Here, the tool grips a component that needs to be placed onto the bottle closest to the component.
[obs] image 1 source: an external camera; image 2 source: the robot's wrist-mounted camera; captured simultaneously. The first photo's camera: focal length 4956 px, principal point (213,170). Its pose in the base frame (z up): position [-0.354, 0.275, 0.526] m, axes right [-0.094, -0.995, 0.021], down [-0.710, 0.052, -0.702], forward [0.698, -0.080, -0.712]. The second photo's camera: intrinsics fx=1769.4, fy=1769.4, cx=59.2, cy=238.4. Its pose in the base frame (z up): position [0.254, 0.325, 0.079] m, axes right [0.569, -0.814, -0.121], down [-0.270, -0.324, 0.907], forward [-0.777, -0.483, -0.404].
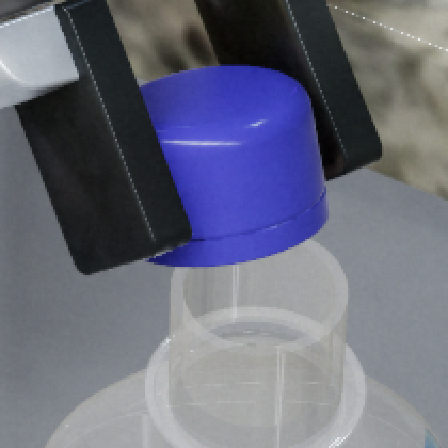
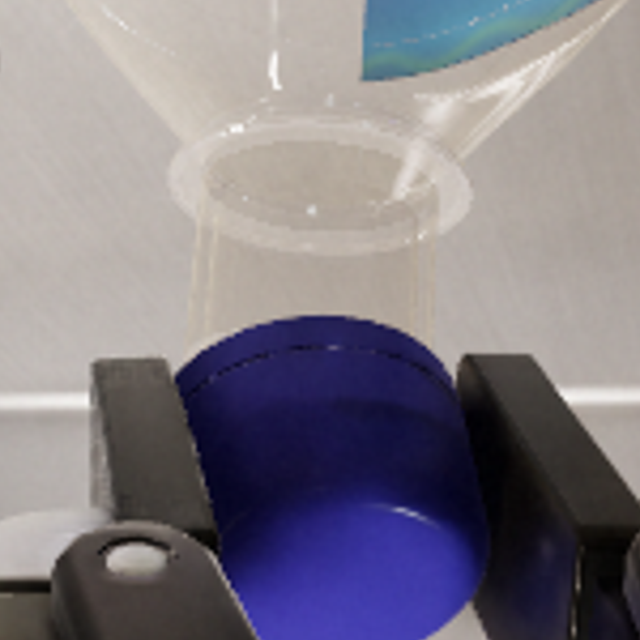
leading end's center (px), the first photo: (224,226)
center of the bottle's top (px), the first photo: (259,290)
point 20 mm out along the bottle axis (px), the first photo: (263,191)
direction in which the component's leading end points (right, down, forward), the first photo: [0.13, 0.92, 0.36]
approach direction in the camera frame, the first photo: [-0.02, 0.70, 0.71]
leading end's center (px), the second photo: (302,423)
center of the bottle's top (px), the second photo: (305,373)
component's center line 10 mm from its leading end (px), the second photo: (317,503)
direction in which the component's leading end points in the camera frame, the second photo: [-0.04, -0.67, 0.74]
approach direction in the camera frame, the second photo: [0.12, -0.91, 0.40]
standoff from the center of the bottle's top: 0.008 m
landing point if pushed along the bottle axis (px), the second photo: (307,348)
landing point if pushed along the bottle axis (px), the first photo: (223,264)

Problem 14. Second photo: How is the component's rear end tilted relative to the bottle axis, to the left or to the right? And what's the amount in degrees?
right, 11 deg

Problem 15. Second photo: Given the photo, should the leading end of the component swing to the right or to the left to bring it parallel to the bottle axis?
right

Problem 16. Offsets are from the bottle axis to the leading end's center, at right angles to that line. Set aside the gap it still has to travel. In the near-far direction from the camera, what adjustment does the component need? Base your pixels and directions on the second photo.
Move it farther from the camera.

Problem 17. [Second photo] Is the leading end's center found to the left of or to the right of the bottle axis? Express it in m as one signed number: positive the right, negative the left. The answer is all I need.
0.000

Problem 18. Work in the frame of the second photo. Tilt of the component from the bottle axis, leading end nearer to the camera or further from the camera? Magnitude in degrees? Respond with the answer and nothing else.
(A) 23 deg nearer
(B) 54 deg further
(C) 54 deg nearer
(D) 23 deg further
D
